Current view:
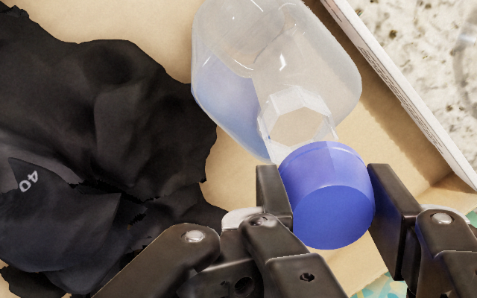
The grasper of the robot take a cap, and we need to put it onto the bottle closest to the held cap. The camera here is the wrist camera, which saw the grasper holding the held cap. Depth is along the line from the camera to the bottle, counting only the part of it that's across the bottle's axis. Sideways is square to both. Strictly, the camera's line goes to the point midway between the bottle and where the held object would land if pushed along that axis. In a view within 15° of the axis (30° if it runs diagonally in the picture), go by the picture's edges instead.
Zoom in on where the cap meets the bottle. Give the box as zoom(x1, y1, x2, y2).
zoom(170, 20, 420, 270)
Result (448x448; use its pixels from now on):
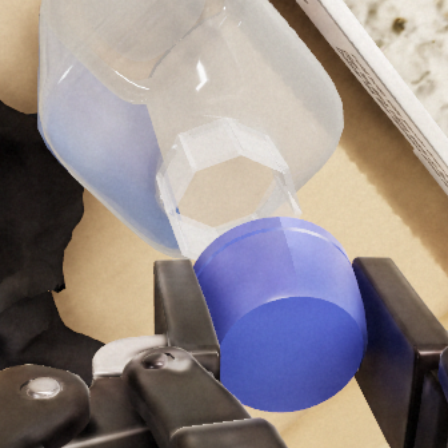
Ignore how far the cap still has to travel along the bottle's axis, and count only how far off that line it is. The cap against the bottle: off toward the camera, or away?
away
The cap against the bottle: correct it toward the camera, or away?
toward the camera
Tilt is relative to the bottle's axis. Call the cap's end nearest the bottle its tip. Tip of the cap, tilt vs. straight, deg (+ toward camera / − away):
3°
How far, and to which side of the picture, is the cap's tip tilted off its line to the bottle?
4° to the right
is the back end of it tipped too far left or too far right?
left
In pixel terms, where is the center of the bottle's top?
[234, 212]
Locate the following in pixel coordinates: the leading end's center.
[267, 286]
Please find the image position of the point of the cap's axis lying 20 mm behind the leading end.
[289, 351]
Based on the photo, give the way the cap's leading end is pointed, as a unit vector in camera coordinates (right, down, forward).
[-0.04, -0.51, 0.86]
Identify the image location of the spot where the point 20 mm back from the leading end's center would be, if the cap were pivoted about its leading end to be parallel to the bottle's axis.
[294, 344]
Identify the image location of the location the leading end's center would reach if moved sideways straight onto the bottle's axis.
[240, 224]
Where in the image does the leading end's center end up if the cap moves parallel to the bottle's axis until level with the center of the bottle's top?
[261, 272]
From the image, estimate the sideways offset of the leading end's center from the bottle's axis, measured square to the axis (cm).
1.46 cm
